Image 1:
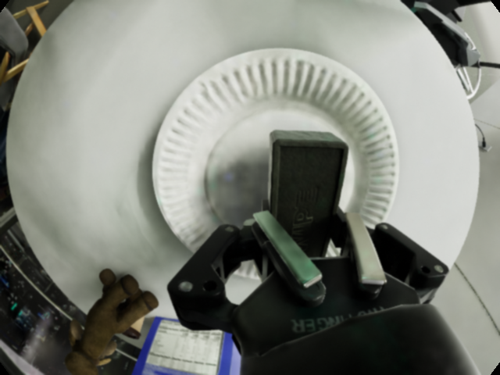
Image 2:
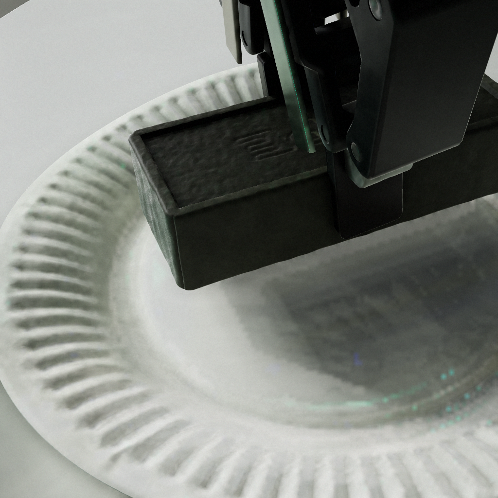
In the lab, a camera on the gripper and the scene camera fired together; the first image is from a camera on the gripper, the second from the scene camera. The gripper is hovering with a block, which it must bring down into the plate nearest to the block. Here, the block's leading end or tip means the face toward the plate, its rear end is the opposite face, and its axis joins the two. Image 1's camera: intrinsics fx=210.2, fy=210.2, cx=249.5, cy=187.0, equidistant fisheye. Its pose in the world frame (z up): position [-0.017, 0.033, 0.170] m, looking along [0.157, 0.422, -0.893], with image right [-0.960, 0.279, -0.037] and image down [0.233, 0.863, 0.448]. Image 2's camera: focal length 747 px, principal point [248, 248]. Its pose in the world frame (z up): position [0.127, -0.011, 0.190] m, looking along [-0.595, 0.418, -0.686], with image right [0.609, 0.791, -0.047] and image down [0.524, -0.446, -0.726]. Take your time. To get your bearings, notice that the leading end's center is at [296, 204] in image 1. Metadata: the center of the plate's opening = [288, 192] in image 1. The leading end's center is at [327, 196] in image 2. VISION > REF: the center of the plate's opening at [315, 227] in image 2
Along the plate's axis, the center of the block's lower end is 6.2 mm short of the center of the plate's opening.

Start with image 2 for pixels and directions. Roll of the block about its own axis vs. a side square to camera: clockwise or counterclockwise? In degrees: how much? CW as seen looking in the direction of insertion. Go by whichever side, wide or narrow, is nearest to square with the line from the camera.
28° counterclockwise
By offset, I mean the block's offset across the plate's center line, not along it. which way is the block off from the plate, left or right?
right
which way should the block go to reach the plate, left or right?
left
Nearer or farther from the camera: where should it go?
nearer
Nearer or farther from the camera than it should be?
farther
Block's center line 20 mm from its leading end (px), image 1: [300, 218]
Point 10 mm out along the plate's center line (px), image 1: [289, 198]
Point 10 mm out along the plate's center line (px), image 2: [316, 205]
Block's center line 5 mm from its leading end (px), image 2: [327, 184]
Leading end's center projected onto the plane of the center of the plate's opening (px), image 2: [326, 209]
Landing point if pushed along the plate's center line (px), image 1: [295, 200]
